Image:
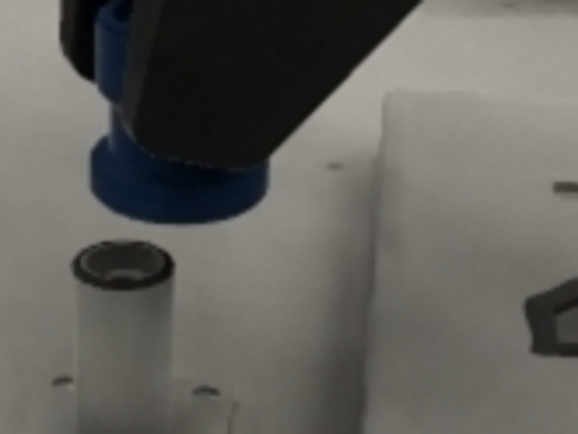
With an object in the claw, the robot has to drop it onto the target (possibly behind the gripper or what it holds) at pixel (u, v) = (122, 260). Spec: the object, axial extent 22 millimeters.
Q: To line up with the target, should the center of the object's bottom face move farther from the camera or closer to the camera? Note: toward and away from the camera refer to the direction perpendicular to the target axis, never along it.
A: Closer
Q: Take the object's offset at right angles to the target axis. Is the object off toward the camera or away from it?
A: away
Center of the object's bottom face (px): (179, 190)
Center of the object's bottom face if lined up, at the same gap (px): (122, 197)
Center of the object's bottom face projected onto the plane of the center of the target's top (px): (178, 252)
